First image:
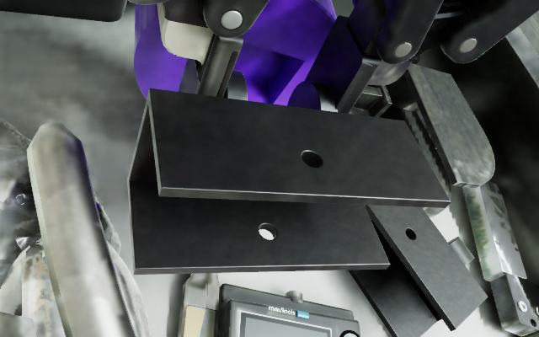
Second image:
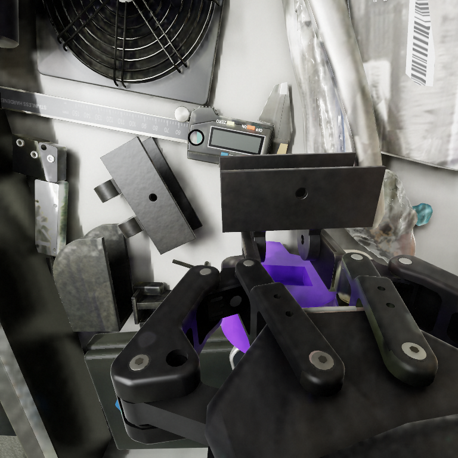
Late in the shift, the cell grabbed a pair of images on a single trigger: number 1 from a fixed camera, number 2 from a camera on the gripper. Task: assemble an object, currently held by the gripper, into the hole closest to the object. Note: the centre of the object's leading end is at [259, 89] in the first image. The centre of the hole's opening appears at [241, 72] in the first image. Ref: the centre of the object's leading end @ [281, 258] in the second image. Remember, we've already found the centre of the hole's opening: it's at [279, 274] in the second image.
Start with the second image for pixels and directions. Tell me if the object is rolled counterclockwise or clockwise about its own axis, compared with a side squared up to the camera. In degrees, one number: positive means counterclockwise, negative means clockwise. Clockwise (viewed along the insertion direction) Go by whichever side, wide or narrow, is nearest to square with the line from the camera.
14
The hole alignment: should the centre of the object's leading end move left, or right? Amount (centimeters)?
0.05 cm left
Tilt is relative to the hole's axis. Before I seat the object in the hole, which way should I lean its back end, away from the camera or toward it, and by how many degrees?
Away from the camera, by 8 degrees.
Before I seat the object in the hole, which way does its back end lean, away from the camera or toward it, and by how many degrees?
Toward the camera, by 8 degrees.
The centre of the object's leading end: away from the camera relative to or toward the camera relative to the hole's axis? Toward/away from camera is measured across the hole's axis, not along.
Toward
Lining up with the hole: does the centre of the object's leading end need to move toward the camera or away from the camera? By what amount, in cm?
0.84 cm away
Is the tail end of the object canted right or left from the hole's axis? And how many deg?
1 deg left
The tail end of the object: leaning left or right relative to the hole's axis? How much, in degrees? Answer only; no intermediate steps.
1 deg left
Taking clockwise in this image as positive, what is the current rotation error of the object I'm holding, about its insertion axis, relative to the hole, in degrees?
-6°
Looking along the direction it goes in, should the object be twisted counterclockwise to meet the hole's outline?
No.
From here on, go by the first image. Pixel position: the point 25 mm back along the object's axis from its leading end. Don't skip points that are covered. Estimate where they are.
[277, 144]
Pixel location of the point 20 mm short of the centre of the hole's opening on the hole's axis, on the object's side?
[247, 115]
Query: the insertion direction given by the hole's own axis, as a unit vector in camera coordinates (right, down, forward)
[-0.13, -0.83, 0.54]
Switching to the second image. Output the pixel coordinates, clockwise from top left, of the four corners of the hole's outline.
[249, 264], [304, 266], [313, 286], [249, 282]
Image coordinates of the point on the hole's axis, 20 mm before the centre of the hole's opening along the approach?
[281, 245]
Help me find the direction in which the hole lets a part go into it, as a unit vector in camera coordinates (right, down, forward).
[-0.02, 0.95, 0.32]
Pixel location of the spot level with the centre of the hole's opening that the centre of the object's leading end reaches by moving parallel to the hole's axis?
[279, 280]
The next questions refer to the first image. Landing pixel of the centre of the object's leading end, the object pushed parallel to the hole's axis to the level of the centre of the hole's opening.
[254, 56]
